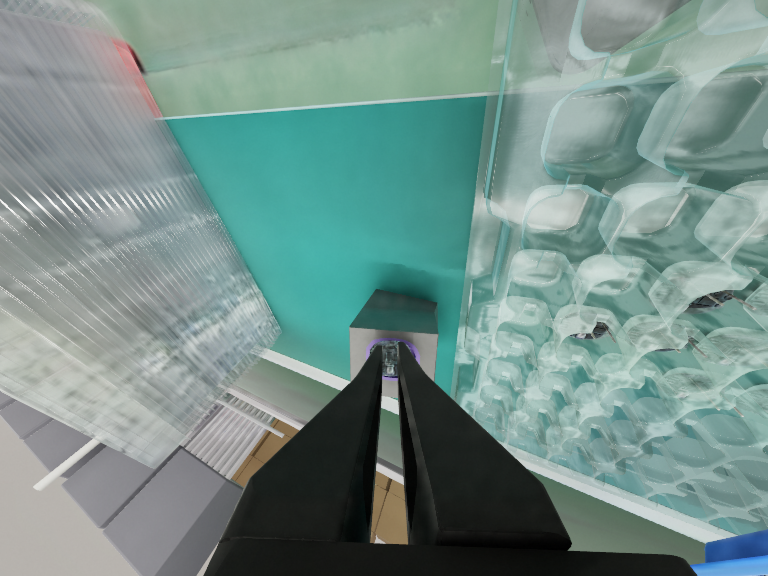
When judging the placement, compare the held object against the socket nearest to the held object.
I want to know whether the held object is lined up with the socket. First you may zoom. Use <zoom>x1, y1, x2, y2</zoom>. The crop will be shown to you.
<zoom>360, 300, 460, 400</zoom>
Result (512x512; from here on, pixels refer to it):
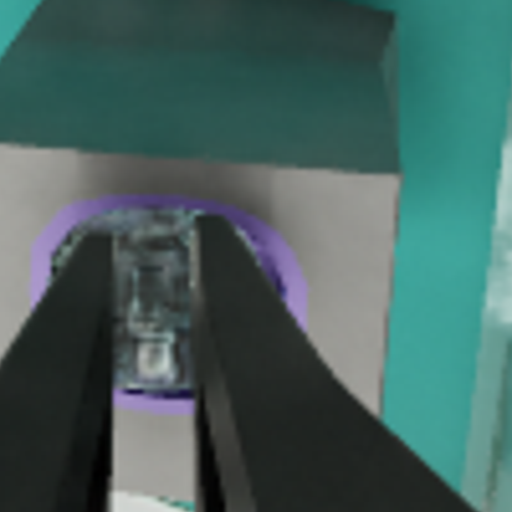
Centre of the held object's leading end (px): x=153, y=298
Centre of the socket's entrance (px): x=163, y=307
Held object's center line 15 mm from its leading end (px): x=153, y=363
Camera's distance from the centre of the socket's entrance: 14.3 cm
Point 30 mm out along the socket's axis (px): x=128, y=485
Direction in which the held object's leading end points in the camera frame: [0.03, -0.11, 0.99]
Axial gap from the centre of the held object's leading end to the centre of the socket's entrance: 8.1 mm
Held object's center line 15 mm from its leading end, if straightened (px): x=135, y=381
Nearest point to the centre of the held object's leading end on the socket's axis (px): x=155, y=348
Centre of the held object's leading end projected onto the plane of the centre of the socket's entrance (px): x=162, y=260

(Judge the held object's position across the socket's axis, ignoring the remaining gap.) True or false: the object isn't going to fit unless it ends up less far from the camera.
False

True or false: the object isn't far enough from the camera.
True

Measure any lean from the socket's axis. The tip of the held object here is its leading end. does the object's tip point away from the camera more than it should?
yes

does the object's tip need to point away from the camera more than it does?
no

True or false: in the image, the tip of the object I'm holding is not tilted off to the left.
False

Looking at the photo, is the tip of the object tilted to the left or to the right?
To the left.
